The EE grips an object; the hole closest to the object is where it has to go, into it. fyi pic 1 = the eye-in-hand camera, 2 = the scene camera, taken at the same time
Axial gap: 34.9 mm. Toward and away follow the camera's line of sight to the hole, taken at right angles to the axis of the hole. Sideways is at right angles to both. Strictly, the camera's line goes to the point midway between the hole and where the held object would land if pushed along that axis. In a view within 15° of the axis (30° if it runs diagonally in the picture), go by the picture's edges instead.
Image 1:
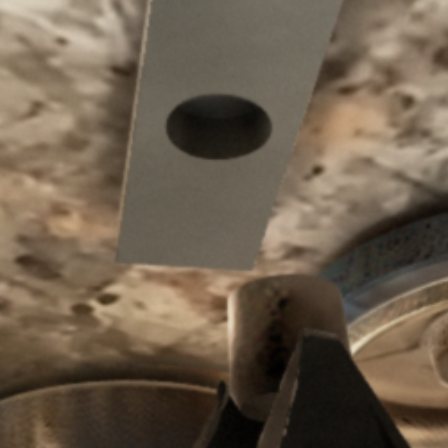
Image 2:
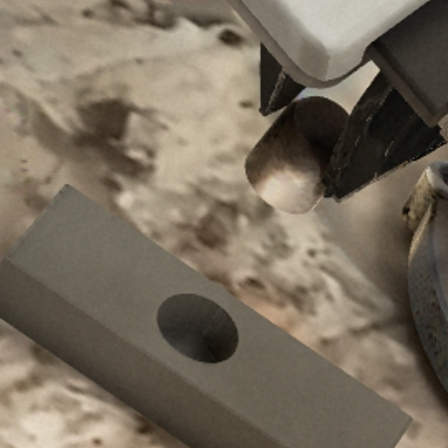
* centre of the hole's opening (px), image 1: (219, 128)
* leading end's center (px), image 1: (285, 299)
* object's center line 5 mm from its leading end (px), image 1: (287, 330)
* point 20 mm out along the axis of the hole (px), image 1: (220, 221)
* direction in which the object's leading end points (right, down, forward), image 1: [-0.09, -0.80, 0.60]
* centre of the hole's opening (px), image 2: (198, 327)
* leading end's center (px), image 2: (282, 179)
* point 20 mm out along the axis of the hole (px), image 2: (240, 260)
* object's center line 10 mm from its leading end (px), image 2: (308, 147)
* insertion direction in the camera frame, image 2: [-0.41, 0.65, 0.64]
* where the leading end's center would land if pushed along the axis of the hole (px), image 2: (208, 297)
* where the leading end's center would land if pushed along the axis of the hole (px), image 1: (273, 126)
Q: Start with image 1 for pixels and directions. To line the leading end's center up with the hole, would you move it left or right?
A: left
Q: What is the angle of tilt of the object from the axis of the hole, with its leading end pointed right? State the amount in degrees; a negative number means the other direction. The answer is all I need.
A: -0.2
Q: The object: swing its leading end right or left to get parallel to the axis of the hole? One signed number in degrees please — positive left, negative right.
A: -0.2
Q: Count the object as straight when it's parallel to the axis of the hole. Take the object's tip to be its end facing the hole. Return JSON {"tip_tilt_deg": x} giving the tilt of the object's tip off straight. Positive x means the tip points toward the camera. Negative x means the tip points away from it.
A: {"tip_tilt_deg": 6.2}
